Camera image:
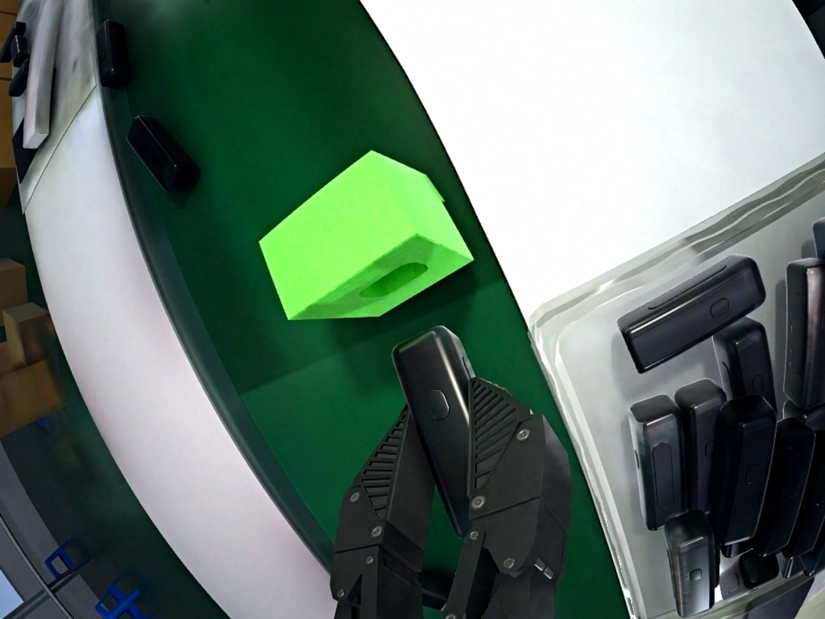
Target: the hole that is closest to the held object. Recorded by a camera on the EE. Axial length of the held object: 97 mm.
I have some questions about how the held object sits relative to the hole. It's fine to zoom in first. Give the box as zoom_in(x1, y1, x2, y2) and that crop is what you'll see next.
zoom_in(260, 190, 580, 510)
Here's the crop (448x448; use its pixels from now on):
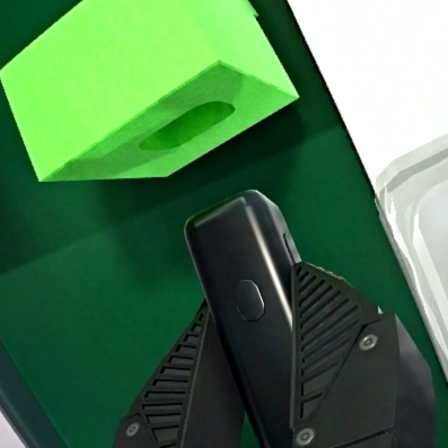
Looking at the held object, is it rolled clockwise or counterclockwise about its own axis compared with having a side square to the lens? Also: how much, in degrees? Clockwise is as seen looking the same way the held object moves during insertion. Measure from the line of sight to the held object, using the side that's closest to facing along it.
15 degrees counterclockwise
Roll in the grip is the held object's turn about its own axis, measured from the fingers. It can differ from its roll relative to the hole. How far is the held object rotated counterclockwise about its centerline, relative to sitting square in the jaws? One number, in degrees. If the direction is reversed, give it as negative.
-7
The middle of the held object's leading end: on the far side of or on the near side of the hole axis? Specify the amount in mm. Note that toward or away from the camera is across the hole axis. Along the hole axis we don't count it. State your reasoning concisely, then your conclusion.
Leading end at (229, 209), hole at (188, 127)
Gap along the axis ≈ 34.2 mm
Pushed straight in, it lands at (188, 127)
Its miss has a component of 0.2 px to the far side
Scale that way ≈ 0.71 px/mm
Offset = 0.2 / 0.71 = 0.3 mm
So: 0.3 mm to the far side
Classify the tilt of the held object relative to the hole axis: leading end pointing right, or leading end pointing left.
Right
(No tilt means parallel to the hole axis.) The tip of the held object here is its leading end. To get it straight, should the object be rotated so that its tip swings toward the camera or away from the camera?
Toward the camera
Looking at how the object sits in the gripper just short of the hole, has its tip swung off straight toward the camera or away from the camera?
Its tip has swung 14° away from the camera.
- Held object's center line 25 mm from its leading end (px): (253, 273)
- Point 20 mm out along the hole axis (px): (211, 174)
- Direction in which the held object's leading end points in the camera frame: [-0.32, -0.85, 0.42]
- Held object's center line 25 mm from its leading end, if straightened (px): (259, 271)
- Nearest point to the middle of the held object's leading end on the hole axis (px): (228, 209)
